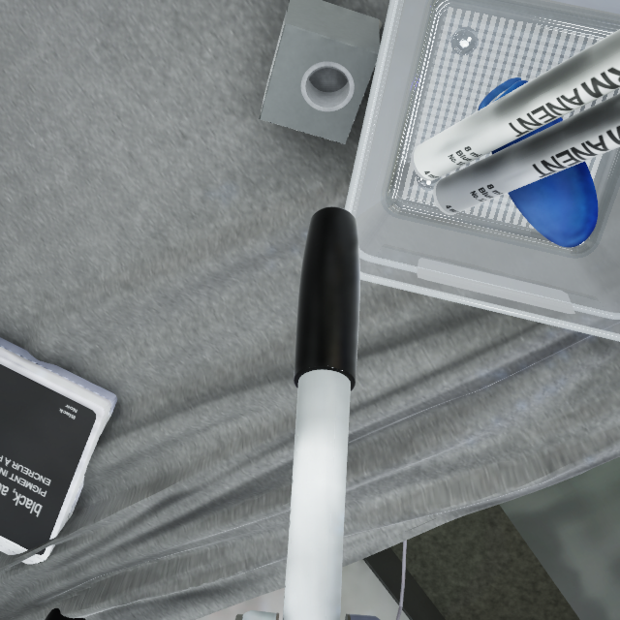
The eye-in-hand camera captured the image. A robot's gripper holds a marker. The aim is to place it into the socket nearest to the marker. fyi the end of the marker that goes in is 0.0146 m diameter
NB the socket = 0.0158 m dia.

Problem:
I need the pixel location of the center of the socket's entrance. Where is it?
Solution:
x=327, y=87
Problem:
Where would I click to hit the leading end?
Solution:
x=333, y=221
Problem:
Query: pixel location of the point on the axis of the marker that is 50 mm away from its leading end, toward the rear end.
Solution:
x=324, y=376
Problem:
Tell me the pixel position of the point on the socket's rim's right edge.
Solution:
x=349, y=88
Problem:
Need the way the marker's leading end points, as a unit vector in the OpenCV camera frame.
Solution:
[0.06, -0.79, 0.61]
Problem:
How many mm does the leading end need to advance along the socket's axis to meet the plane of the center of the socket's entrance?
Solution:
79.6 mm
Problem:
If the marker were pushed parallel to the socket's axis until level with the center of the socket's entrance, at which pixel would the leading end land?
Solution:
x=341, y=85
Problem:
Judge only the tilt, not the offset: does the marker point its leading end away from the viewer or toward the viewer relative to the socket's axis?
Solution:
toward
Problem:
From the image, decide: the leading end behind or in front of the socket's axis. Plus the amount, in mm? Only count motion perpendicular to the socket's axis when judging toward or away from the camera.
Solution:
in front, 0.9 mm
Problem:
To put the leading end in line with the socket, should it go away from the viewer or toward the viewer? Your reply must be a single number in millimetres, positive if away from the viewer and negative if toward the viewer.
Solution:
0.9
